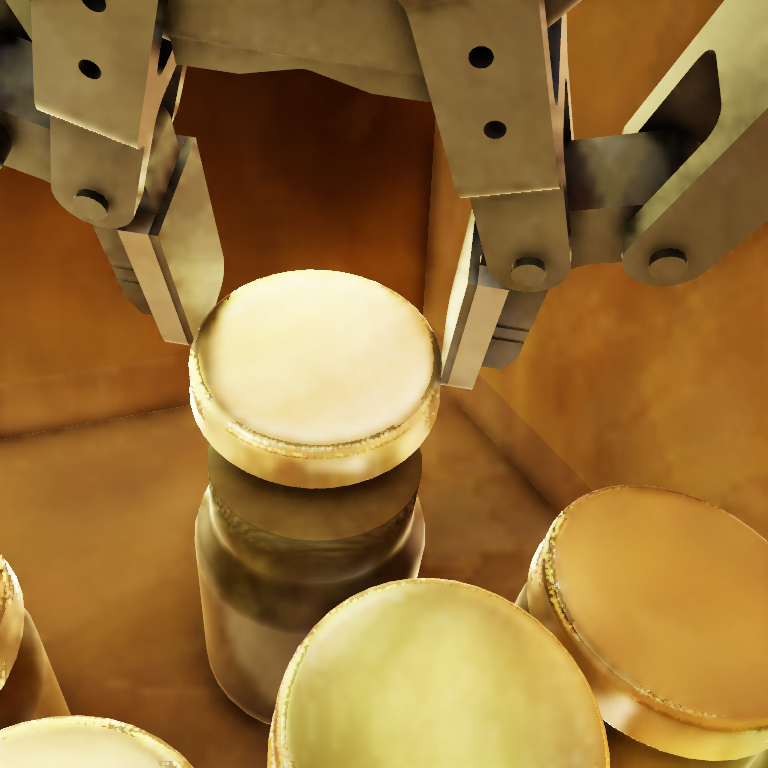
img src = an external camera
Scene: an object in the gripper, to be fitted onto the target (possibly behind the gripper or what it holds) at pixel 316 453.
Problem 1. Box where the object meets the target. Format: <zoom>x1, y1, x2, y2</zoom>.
<zoom>130, 220, 510, 600</zoom>
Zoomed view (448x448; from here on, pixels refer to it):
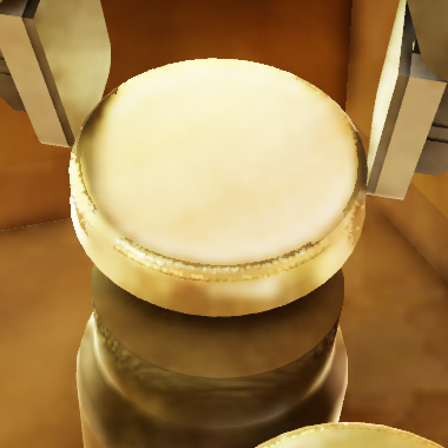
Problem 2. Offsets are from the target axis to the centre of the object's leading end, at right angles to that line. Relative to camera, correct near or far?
Near
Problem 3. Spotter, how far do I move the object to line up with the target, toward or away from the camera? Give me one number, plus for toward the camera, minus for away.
+11.7 mm
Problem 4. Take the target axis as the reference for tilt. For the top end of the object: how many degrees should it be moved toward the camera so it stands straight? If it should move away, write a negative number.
-9.0°
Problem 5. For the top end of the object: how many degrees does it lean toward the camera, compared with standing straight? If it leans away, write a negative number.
+9.0°
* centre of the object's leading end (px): [220, 193]
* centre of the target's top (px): [220, 274]
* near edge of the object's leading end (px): [213, 319]
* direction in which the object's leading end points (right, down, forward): [-0.09, 0.64, 0.76]
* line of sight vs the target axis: 43.5°
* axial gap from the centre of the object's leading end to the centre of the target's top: 8.2 mm
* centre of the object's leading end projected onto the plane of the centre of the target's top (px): [218, 227]
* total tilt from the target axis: 9.1°
